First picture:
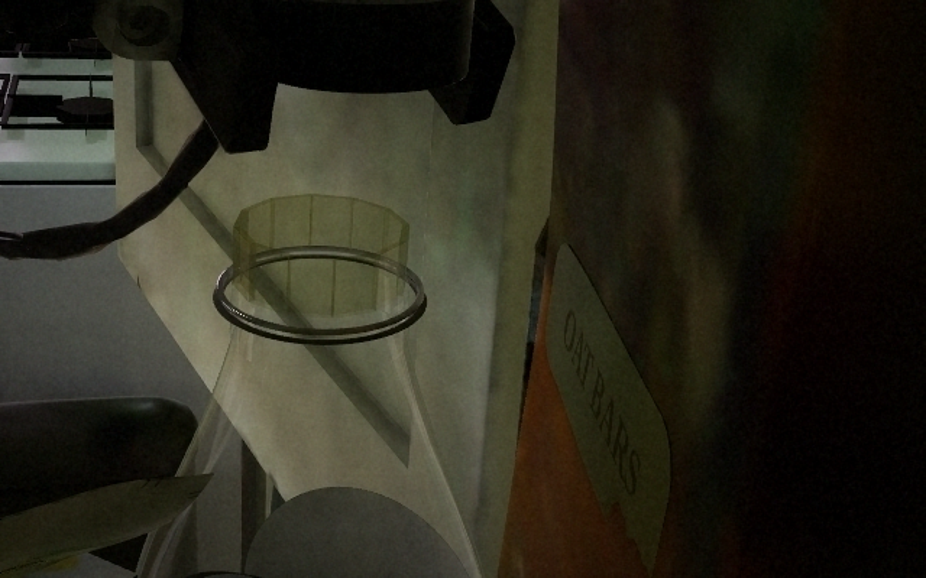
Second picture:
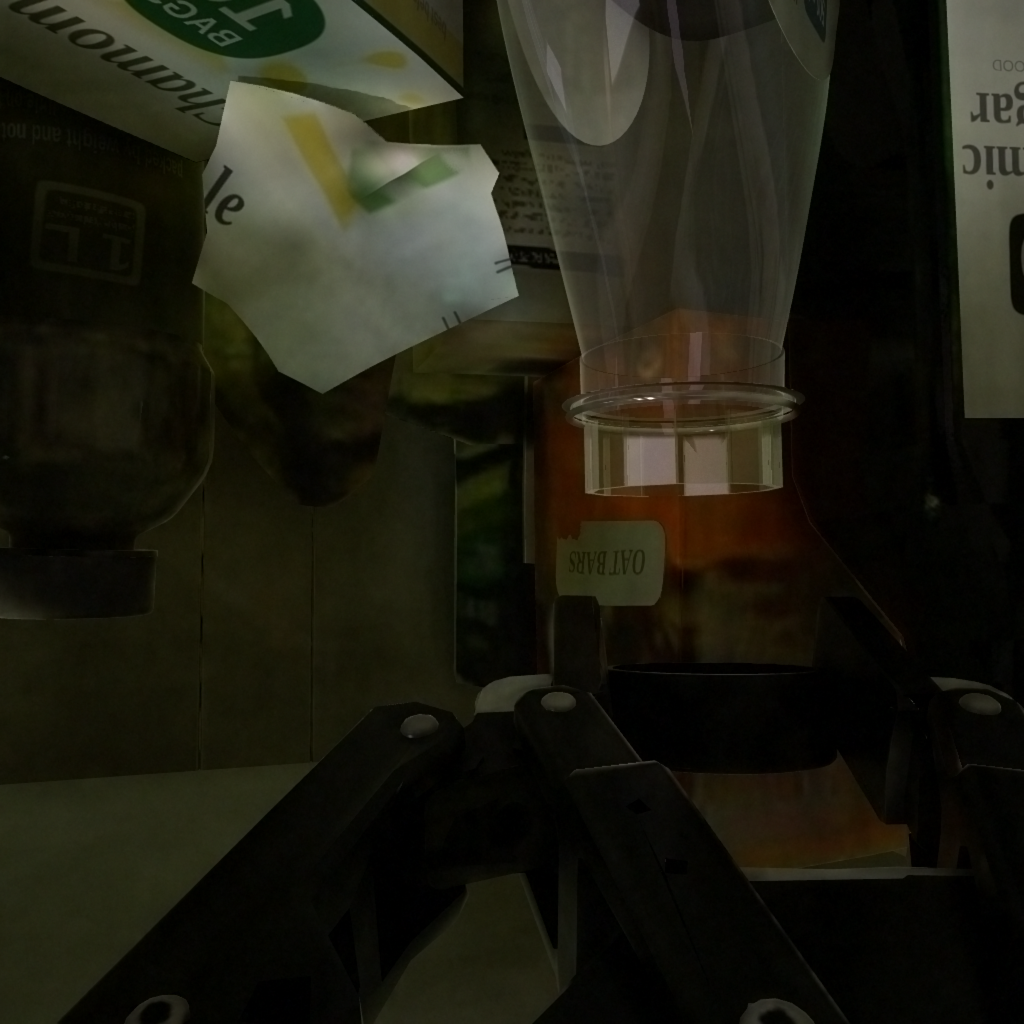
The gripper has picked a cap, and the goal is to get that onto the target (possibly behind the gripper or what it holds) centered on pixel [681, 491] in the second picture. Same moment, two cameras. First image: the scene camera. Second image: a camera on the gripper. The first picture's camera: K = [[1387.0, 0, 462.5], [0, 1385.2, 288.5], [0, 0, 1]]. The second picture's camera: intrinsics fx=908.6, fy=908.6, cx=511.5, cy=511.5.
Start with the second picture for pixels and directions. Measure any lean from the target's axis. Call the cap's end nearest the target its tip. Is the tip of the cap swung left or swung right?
It's swung left.
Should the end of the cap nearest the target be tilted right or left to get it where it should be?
right
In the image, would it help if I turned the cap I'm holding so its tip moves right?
Yes
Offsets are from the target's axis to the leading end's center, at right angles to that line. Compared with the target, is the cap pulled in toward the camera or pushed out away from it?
Pushed out
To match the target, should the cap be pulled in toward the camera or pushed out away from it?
Pulled in
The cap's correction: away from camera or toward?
Toward the camera.
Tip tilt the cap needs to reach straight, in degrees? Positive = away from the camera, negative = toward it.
-3°
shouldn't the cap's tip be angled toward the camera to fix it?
yes
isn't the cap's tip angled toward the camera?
no
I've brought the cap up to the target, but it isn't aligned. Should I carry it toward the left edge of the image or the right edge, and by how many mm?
The left edge, 5.0 mm
